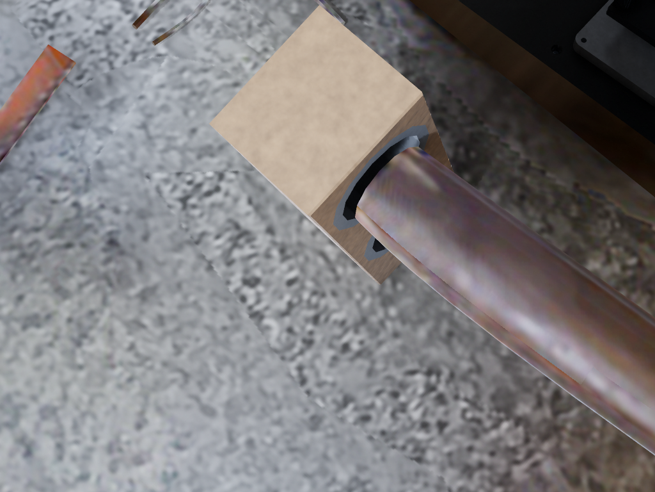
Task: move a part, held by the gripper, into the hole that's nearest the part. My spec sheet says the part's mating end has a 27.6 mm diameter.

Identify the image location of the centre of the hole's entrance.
(381, 178)

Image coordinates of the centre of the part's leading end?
(387, 184)

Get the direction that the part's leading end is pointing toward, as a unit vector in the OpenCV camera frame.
[-0.73, -0.60, 0.33]

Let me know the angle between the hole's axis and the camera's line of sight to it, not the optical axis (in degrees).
73°

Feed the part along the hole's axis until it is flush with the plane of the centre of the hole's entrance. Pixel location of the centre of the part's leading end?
(381, 178)

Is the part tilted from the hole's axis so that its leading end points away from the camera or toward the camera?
away
